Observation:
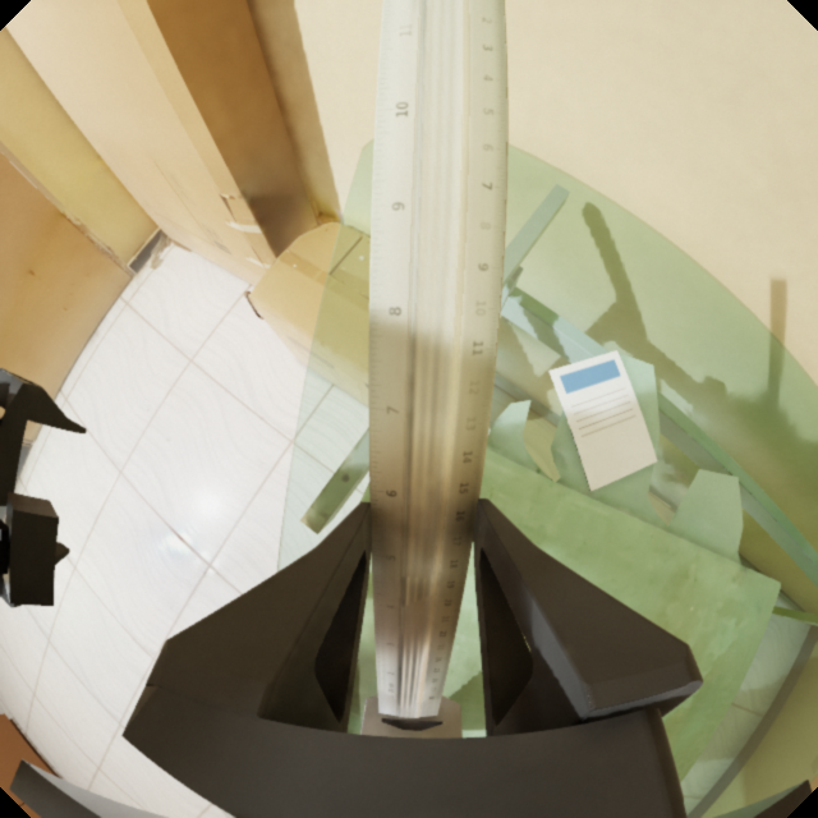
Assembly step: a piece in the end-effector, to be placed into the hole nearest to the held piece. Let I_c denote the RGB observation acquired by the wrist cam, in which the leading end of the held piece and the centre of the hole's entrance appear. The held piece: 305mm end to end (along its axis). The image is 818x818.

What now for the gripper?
Tilt the piece's tail end 2° away from the camera, pivoting on its leading end. Shift the piece 3 mm right. Then slide it straight in.

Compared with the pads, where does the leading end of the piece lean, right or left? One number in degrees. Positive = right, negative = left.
-1
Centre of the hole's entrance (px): [412, 725]
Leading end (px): [408, 715]
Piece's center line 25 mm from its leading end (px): [409, 697]
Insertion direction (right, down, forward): [-0.05, 0.95, 0.32]
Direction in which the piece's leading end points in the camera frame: [-0.03, 0.93, 0.36]
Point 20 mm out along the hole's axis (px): [414, 711]
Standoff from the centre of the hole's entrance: 15 mm
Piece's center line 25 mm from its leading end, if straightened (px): [410, 696]
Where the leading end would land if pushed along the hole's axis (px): [406, 725]
